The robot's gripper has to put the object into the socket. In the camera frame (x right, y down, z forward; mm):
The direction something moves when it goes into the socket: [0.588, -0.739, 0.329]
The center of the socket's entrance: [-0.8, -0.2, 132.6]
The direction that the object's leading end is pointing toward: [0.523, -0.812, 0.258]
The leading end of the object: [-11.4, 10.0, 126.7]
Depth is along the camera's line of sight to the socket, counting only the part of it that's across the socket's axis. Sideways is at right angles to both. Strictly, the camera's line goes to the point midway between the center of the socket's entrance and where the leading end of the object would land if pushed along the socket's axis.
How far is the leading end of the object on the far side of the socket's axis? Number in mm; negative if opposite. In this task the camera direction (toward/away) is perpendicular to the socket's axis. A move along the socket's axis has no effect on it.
-0.7
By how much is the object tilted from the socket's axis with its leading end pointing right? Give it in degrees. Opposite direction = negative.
-6
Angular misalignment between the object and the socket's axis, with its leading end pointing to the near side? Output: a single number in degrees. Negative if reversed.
+4
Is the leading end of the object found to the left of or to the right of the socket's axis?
left
